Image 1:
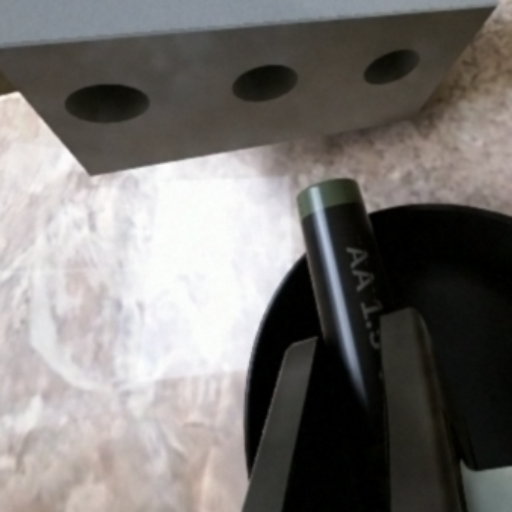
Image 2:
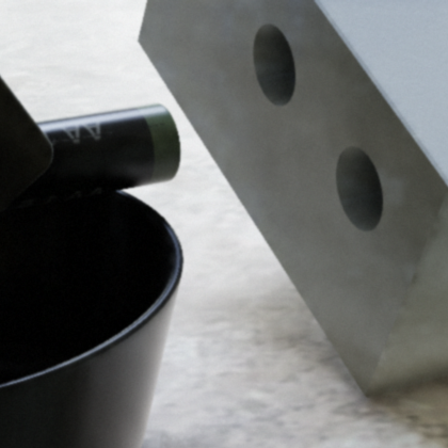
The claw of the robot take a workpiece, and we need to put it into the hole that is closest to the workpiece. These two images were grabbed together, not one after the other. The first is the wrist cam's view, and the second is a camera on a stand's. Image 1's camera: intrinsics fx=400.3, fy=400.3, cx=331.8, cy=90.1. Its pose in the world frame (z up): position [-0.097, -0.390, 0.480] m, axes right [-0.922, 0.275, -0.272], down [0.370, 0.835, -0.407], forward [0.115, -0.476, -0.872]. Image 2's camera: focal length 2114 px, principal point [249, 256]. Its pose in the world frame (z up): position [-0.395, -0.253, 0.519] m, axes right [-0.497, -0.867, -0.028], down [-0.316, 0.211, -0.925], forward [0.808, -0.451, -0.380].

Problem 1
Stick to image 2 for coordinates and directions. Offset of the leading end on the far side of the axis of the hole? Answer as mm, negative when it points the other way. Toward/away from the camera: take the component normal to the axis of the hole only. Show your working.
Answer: Image 2: leading end at [169, 140], hole at [274, 65]
Image 1: leading end at [325, 185], hole at [265, 84]
Let g be the gap along the axis, d the offset away from image 2's camera, and s the offset downward in image 2
s ≈ 9.6 mm
In image 2 it looks 20.7 mm out along the axis: 0.88 g + 0.48 d - 0.01 s = 20.7
In image 1 it looks 7.5 mm across the axis (right is positive): -0.79 d + 0.62 s = 7.5
Solving: g = 24.7 mm, d = -2.0 mm
So: -2.0
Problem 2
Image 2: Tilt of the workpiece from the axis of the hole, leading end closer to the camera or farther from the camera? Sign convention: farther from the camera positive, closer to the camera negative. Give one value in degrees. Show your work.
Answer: Leading end at [169, 140]
20 mm back along its center line: [66, 157]
If it were straight, that would be at [67, 162]
The difference has a component of 0.2 px farther from the camera
At about 2.22 px/mm, that's 0.2 / 2.22 = 0.1 mm
Its tail end leans asin(0.1 / 20) = 0° that way
So: 0
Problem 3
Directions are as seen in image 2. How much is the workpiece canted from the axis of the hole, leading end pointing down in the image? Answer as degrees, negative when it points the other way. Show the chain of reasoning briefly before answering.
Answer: Leading end at [169, 140]
20 mm back along its center line: [66, 157]
If it were straight, that would be at [67, 162]
The difference has a component of 4.6 px up in the image
At about 5.78 px/mm, that's 4.6 / 5.78 = 0.8 mm
Its tail end leans asin(0.8 / 20) = 2° that way, so its leading end points down in the image
So: 2
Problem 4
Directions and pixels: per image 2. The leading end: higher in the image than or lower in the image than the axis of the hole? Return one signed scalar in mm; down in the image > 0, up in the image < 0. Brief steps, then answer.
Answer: Leading end at [169, 140], hole at [274, 65]
Gap along the axis ≈ 24.8 mm
Pushed straight in, it lands at [289, 115]
Its miss has a component of 52.5 px down in the image
Scale that way ≈ 5.47 px/mm
Offset = 52.5 / 5.47 = 9.6 mm
So: 9.6
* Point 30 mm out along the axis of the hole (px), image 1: [295, 211]
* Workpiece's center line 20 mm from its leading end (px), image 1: [350, 283]
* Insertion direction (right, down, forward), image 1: [-0.28, -0.84, 0.48]
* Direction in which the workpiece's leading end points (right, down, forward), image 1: [-0.25, -0.83, 0.50]
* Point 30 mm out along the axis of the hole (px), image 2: [127, 94]
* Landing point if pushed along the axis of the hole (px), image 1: [298, 90]
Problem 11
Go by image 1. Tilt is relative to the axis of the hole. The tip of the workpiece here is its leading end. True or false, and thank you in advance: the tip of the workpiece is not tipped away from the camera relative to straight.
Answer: False
